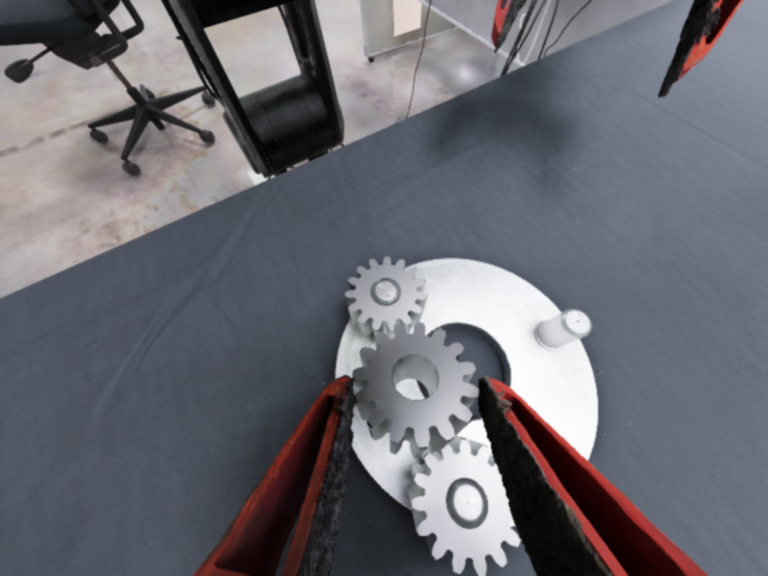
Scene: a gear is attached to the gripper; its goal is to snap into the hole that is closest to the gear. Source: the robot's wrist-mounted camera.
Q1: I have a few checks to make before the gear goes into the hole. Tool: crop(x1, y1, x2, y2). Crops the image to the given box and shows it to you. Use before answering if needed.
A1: crop(220, 246, 550, 576)
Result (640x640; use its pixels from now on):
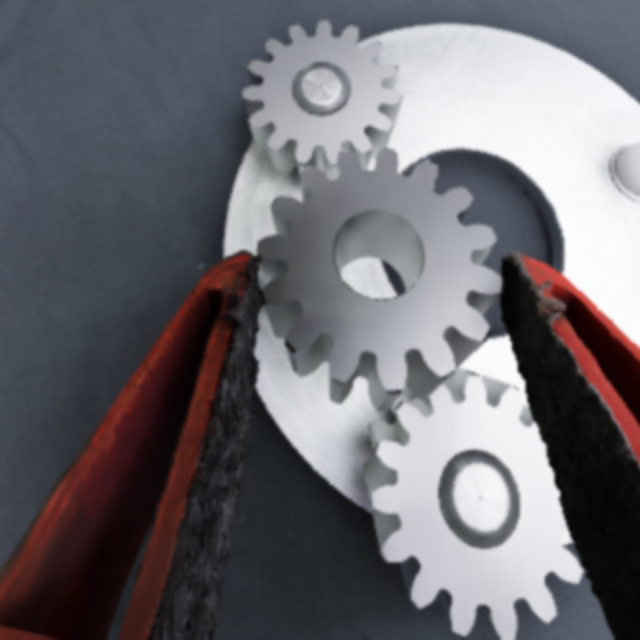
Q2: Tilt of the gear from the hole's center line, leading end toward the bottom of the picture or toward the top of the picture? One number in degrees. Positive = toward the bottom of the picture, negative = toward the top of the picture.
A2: 13
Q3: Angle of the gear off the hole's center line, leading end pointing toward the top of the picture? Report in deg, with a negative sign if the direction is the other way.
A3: -13
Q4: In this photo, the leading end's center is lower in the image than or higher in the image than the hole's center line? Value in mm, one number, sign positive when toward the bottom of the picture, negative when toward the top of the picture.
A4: 16.3
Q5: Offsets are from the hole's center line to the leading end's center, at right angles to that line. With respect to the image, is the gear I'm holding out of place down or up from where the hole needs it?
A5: down
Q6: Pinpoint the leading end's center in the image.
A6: [369, 293]
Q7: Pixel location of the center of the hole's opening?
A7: [470, 236]
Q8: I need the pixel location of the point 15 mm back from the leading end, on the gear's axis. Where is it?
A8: [374, 271]
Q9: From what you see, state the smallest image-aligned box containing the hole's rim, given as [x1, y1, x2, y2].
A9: [377, 149, 562, 338]
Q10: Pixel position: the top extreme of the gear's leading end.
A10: [364, 199]
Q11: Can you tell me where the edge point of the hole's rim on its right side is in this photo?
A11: [562, 236]
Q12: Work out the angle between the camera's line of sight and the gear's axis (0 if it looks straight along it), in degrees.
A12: 16 deg
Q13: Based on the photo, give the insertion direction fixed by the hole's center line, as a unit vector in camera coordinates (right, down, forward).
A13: [0.03, 0.42, 0.91]
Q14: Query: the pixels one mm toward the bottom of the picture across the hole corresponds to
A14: 3.7
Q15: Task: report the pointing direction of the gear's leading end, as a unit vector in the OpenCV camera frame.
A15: [0.02, 0.60, 0.80]
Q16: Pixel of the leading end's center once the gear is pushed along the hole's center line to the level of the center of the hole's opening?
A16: [362, 300]
